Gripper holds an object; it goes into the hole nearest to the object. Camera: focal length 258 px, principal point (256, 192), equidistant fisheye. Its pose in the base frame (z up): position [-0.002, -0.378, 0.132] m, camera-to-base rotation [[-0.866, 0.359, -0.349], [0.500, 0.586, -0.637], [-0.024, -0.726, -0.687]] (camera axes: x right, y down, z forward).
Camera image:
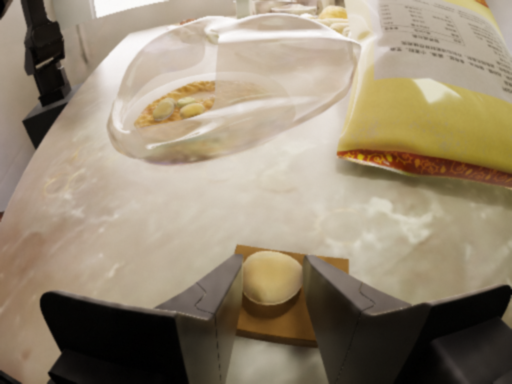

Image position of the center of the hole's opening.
(269, 290)
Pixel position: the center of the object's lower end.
(270, 282)
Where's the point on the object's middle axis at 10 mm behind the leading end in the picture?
(272, 268)
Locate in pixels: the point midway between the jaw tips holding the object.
(268, 266)
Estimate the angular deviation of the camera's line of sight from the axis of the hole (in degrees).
25°
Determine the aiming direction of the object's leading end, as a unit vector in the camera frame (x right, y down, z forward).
[-0.03, 0.83, 0.56]
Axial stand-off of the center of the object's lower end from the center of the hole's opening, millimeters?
15 mm
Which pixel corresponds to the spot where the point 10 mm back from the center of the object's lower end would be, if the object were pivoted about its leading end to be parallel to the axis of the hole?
(271, 271)
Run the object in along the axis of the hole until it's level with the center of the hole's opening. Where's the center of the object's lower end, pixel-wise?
(270, 295)
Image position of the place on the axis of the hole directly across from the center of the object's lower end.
(269, 277)
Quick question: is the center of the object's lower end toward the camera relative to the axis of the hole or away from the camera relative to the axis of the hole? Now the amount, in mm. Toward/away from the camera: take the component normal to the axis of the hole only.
toward, 3 mm
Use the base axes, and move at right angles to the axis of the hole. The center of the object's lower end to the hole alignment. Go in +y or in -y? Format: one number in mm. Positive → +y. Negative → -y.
-2
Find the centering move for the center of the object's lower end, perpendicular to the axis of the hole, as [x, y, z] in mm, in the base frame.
[-1.0, -2.5, 0.0]
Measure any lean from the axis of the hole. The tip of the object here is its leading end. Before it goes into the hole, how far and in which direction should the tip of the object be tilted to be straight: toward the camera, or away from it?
10° away from the camera
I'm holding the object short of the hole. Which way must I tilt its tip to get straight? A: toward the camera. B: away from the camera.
B
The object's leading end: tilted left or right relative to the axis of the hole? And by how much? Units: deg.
left, 2°
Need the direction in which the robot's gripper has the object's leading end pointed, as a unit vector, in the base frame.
[0.12, 0.12, -0.99]
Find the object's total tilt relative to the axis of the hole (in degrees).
10°
